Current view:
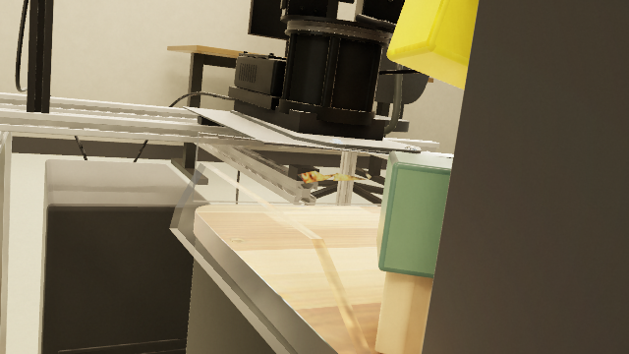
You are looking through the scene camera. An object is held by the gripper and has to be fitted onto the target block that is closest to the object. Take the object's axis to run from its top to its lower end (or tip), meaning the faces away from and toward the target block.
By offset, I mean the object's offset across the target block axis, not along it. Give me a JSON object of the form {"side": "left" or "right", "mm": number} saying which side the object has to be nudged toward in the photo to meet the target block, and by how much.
{"side": "left", "mm": 12.3}

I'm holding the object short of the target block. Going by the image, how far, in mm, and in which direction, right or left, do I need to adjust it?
12.3 mm, left

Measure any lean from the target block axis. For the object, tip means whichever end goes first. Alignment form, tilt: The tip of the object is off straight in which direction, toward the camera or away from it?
The tip is off straight by 10° toward the camera.

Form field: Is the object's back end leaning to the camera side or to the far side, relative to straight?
The back end leans 10° to the far side.

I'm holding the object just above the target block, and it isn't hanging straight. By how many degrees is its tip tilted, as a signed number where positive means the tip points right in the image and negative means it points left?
-10°

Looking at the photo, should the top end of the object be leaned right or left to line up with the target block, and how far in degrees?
Left, 10°
